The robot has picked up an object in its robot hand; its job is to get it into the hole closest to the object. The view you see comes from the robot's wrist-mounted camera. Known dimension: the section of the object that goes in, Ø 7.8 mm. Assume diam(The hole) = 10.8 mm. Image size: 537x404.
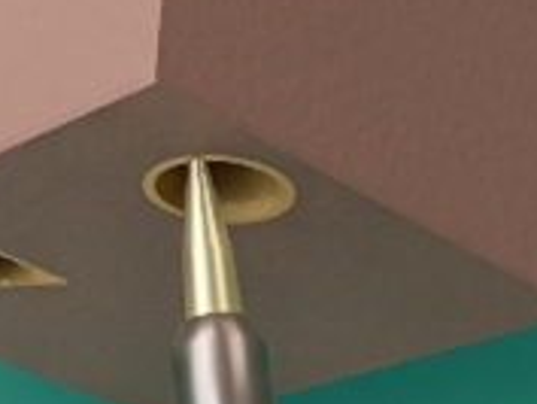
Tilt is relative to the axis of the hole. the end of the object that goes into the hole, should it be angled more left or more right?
right
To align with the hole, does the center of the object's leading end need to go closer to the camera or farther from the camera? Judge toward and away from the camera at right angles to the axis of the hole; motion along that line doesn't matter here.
farther
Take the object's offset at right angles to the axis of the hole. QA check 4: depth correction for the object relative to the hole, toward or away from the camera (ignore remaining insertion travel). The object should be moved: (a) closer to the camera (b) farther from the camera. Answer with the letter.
b
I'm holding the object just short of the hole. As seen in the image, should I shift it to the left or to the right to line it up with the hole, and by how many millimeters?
To the right, 2 mm
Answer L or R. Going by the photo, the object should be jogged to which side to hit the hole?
R
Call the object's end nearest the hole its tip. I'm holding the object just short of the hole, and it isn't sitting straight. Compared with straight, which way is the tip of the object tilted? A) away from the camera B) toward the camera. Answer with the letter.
B
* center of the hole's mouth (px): x=219, y=190
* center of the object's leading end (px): x=196, y=156
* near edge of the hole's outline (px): x=221, y=161
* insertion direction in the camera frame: [0.06, -0.97, 0.22]
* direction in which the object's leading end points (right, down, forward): [-0.11, -0.98, 0.15]
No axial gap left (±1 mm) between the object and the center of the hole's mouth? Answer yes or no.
yes
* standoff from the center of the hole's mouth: 1 mm
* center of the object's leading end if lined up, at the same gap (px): x=218, y=197
